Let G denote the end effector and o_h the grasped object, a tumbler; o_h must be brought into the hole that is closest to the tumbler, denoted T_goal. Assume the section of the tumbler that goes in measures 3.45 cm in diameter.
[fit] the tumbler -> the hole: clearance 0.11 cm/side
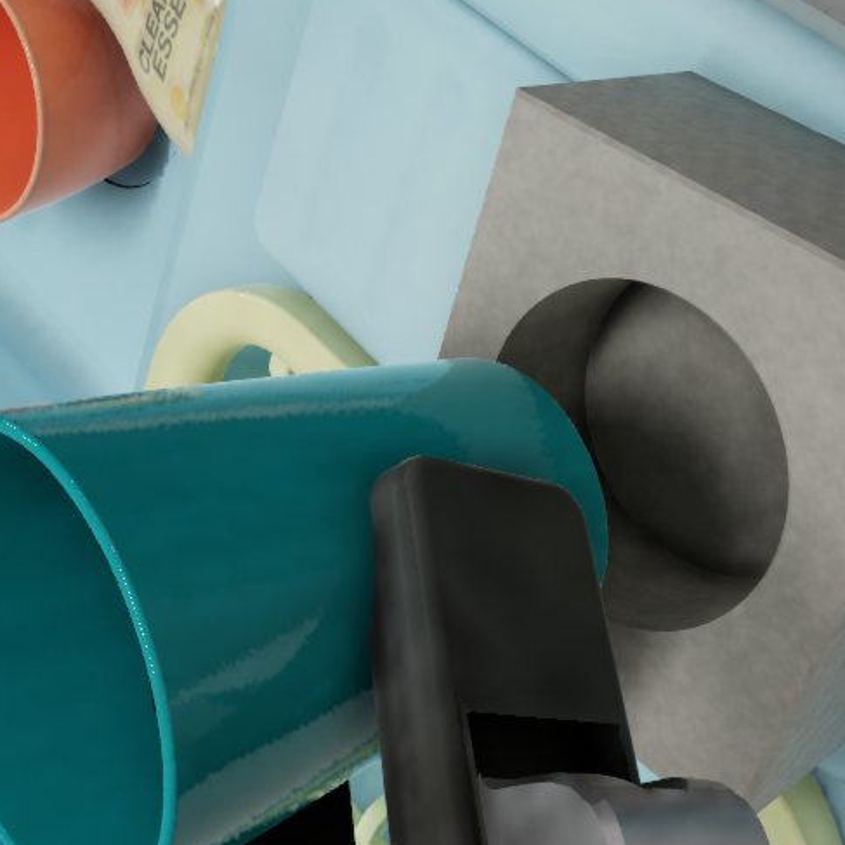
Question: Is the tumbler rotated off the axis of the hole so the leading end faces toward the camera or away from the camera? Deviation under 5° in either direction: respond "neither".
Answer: neither
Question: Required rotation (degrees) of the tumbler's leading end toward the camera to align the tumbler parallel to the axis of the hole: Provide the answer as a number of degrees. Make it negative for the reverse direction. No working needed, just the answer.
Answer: -3.3
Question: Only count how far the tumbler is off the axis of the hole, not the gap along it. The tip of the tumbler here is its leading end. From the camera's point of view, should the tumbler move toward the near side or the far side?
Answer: Toward the near side.
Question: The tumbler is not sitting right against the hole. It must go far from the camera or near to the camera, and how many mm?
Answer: Near to the camera, by 10.3 mm.
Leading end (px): [494, 504]
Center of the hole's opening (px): [623, 458]
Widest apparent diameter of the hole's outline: 365 px
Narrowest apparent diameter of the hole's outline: 288 px
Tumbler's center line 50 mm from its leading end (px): [58, 656]
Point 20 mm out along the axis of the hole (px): [497, 510]
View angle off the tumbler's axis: 47.1°
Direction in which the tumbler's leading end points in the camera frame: [0.74, -0.21, 0.64]
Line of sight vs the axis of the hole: 38.3°
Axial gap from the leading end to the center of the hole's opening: 9.3 mm
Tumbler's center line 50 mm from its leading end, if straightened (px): [82, 672]
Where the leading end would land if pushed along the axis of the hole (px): [550, 481]
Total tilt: 4.0°
